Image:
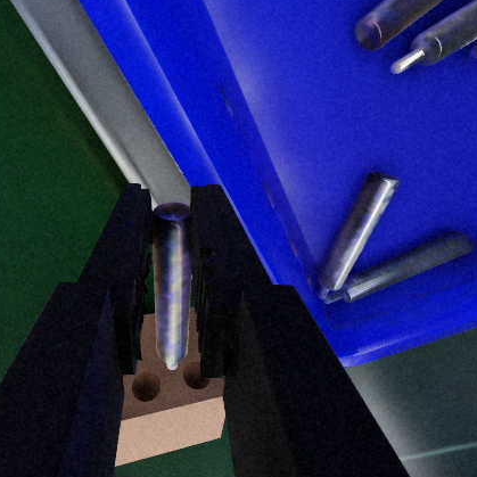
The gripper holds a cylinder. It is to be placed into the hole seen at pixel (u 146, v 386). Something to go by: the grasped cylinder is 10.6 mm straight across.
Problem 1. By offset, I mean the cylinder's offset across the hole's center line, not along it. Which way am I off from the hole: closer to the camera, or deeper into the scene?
Closer to the camera.

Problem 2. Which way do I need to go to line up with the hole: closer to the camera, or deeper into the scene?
Deeper into the scene.

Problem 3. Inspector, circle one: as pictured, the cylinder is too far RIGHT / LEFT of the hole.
Right

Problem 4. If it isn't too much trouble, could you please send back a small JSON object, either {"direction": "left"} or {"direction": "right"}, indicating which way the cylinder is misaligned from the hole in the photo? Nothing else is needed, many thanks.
{"direction": "right"}

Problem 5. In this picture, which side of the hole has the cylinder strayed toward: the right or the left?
It has strayed toward the right.
